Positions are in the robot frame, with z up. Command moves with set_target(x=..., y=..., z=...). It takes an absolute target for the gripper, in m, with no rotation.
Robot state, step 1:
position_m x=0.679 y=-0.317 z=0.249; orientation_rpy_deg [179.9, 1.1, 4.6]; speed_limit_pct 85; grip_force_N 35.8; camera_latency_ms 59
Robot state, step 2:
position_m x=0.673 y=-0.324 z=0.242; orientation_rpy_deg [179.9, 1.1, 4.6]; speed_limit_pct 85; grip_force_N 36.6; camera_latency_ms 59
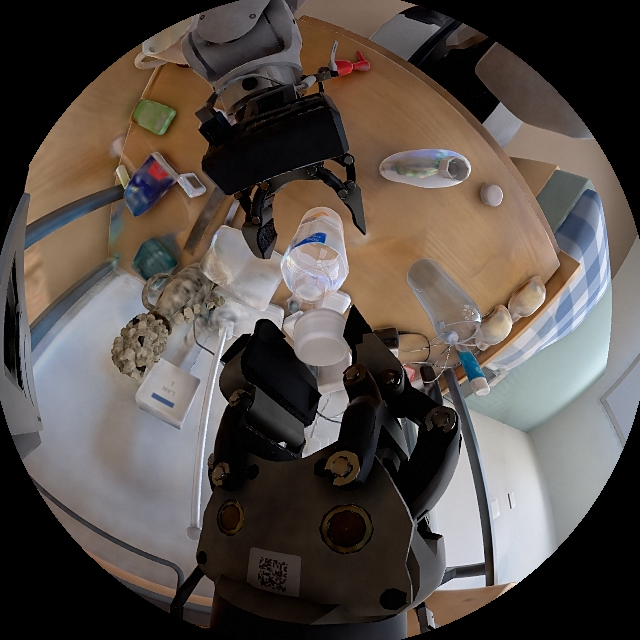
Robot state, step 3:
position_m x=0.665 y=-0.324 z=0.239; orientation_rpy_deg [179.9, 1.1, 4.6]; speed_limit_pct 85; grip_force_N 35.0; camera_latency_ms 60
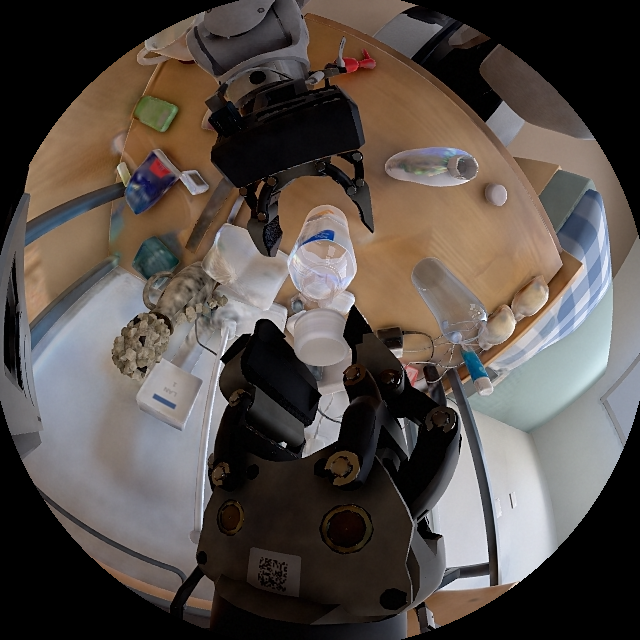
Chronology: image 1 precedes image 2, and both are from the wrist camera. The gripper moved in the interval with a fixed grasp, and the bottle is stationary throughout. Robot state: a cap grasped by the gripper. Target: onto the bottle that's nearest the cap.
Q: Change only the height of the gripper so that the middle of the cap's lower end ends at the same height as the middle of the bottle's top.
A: set_target(x=0.665, y=-0.324, z=0.201)

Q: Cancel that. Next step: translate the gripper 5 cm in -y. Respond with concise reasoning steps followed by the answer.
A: Now at x=0.665 y=-0.324 z=0.239
Move by x=0.000 y=-0.050 z=0.000
x: 0.665 + 0.000 = 0.665
y: -0.324 - 0.050 = -0.374
z: 0.239 + 0.000 = 0.239
Answer: set_target(x=0.665, y=-0.374, z=0.239)

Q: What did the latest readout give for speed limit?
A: 85%
